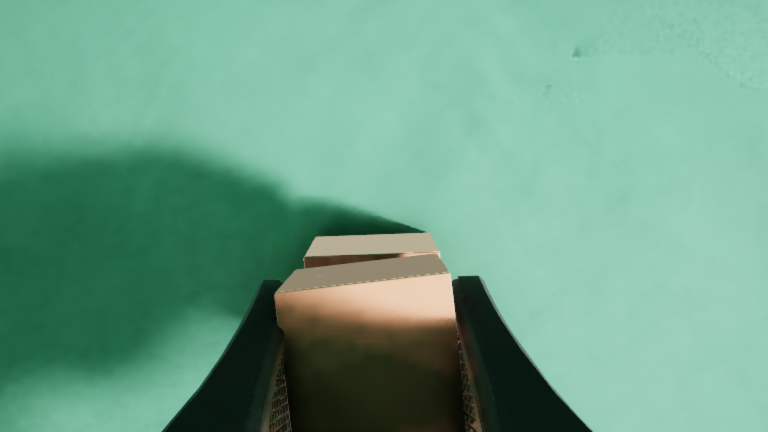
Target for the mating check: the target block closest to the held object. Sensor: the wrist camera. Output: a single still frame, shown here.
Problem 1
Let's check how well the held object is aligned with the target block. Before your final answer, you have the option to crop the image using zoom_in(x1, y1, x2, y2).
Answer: zoom_in(220, 142, 510, 432)
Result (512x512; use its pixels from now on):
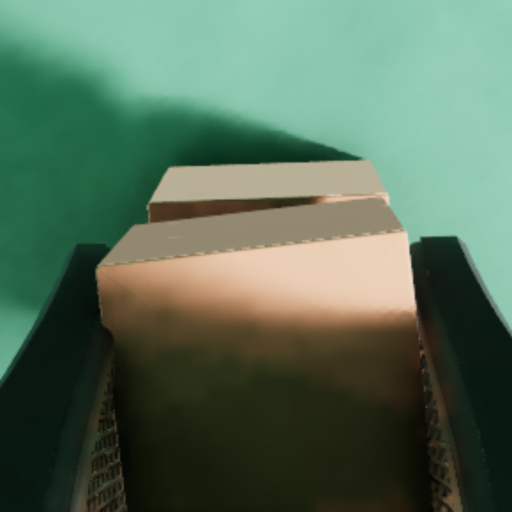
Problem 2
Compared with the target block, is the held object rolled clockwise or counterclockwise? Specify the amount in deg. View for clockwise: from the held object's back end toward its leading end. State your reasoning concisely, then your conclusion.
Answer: Across its leading end, its midline runs from (146, 345) to (397, 315)
Matched to the target block, that would run from (145, 335) to (398, 325)
So it's rolled about 5° counterclockwise
Answer: counterclockwise, 5°
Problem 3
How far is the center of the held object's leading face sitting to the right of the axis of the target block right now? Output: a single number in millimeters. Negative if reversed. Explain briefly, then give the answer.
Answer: Leading end at (271, 330), target block at (272, 311)
Gap along the axis ≈ 8.5 mm
Pushed straight on, it lands at (272, 311)
Its miss has a component of 0.4 px left
Scale that way ≈ 7.81 px/mm
Offset = 0.4 / 7.81 = 0.1 mm
Answer: -0.1
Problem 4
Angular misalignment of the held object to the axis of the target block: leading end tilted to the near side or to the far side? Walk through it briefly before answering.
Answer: Leading end at (271, 330)
20 mm back along its center line: (269, 372)
If it were straight, that would be at (271, 384)
The difference has a component of 11.8 px to the near side
At about 9.18 px/mm, that's 11.8 / 9.18 = 1.3 mm
Its back end leans asin(1.3 / 20) = 4° that way, so its leading end points to the far side
Answer: far side
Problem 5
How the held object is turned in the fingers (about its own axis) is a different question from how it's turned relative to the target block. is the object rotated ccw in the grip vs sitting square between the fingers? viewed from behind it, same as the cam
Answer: yes
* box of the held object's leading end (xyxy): [131, 195, 410, 463]
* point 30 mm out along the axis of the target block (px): (271, 388)
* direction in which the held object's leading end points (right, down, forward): [0.00, -0.06, 1.00]
